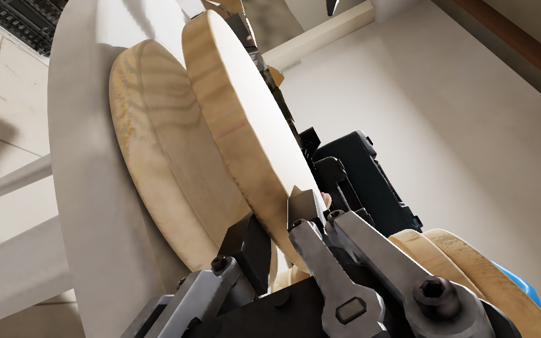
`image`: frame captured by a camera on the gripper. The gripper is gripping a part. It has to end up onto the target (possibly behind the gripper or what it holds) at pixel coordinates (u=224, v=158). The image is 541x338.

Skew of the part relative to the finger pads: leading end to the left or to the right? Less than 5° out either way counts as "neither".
left
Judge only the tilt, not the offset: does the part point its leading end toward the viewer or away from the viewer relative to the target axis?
away
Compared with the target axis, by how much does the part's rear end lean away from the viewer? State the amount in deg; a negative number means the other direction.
-4.9
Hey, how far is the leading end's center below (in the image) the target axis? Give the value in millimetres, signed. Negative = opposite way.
3.3
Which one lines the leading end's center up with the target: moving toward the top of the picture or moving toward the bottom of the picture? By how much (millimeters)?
up, 3.3 mm
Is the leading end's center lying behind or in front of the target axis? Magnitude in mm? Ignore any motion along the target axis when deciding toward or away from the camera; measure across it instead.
Hard to tell from this view: somewhere between 5.0 mm in front and 9.0 mm behind. I'd look again from closer, or from another side.
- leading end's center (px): (261, 145)
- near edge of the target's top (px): (175, 180)
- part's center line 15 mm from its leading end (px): (277, 136)
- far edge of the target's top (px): (244, 149)
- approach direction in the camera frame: [-0.90, 0.43, 0.10]
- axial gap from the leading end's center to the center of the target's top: 32.3 mm
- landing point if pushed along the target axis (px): (226, 161)
